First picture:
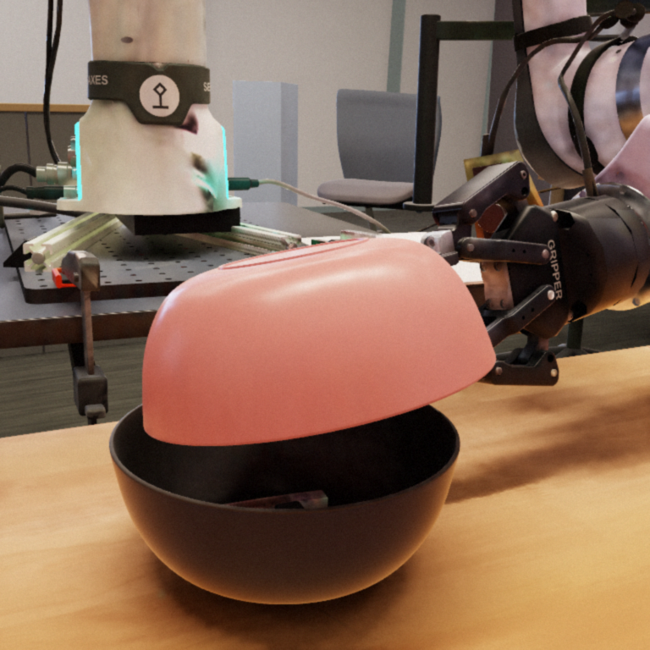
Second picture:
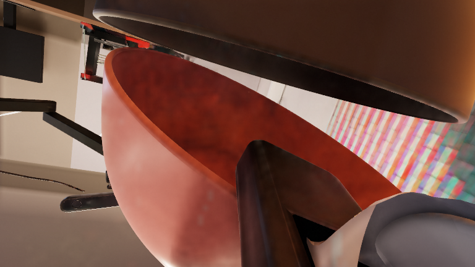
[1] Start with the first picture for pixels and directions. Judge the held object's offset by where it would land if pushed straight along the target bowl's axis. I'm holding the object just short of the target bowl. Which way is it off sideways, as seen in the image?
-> Right.
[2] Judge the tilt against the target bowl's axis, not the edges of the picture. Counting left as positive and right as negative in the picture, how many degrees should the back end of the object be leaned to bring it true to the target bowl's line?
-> -11.5°
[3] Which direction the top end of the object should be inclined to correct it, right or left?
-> It should be inclined to the right.
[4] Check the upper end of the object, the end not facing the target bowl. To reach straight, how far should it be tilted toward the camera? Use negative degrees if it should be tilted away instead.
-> 6.6°
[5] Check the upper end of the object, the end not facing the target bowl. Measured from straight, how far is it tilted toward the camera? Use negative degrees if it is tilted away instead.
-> -6.6°
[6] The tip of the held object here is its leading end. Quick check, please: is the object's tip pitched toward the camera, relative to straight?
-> Yes
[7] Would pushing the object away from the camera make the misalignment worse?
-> No
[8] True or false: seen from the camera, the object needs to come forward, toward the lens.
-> False
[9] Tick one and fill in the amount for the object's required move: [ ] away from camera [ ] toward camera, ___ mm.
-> Away from camera, 2.5 mm
